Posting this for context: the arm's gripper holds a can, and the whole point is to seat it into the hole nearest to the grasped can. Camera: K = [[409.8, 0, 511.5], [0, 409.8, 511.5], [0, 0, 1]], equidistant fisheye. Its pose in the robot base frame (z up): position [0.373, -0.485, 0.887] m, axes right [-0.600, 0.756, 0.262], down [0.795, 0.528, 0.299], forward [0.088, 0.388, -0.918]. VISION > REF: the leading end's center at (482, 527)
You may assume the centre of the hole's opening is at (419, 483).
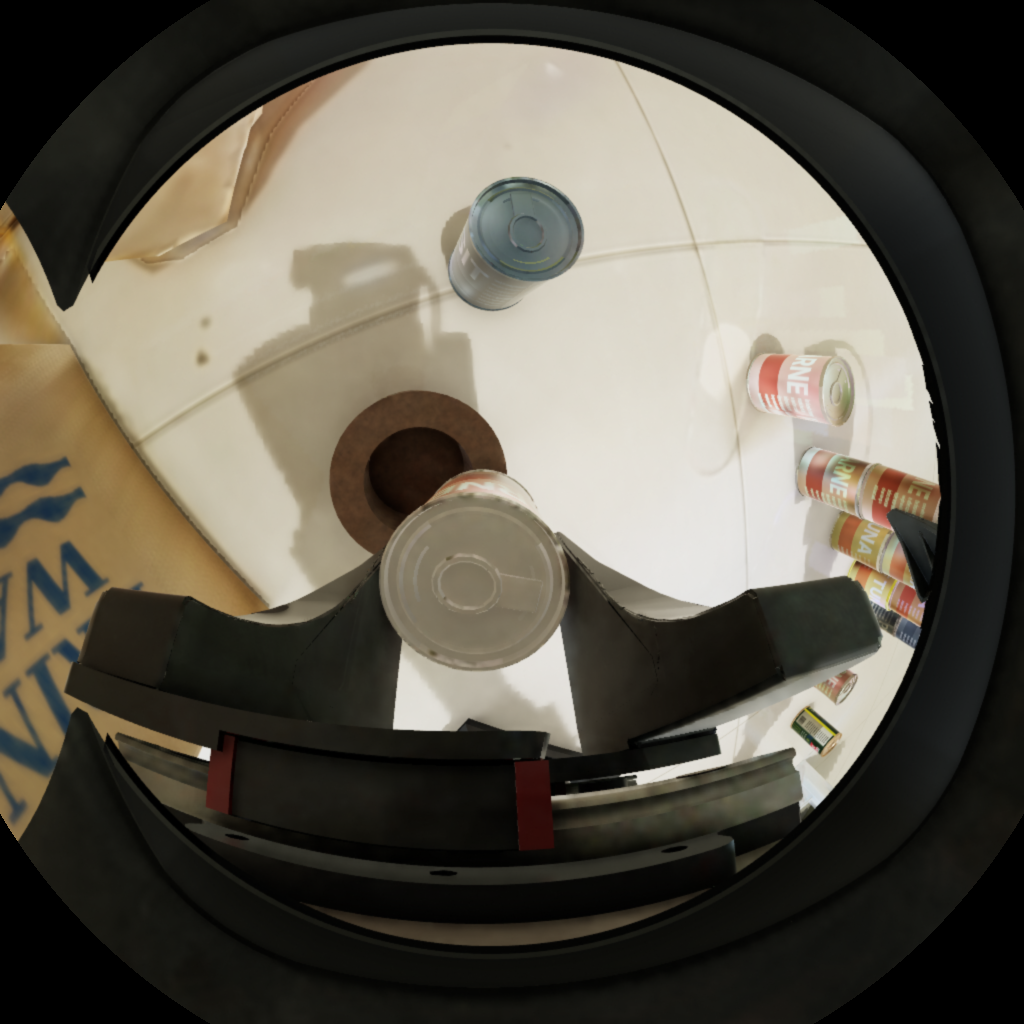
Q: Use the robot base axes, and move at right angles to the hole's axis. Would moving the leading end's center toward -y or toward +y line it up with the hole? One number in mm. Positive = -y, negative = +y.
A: 31.0
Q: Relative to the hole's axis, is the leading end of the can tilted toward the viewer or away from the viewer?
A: Away
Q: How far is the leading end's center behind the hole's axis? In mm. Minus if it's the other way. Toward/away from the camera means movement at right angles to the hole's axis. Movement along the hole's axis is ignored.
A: 24.0
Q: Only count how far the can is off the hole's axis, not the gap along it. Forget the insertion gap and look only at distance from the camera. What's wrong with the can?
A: Too far from the camera.
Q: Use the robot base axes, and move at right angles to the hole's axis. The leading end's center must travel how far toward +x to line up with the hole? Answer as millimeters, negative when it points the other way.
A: 4.0
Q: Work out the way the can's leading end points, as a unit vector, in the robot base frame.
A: [-0.03, 0.26, -0.97]
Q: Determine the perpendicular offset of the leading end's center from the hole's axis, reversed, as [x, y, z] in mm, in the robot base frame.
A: [4.0, -31.0, 0.0]
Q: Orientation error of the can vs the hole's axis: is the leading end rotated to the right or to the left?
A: Right
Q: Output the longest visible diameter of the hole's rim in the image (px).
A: 111 px
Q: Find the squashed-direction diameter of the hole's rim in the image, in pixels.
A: 107 px
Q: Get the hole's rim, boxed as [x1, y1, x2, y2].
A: [363, 427, 474, 535]
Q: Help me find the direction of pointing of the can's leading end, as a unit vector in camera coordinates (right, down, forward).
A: [-0.04, -0.17, 0.98]
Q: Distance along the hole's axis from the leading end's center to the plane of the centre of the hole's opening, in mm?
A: Unclear from nearly end-on: about 21 to 43 mm. A look from the side would settle it.
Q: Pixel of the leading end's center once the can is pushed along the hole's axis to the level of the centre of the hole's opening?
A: (471, 509)
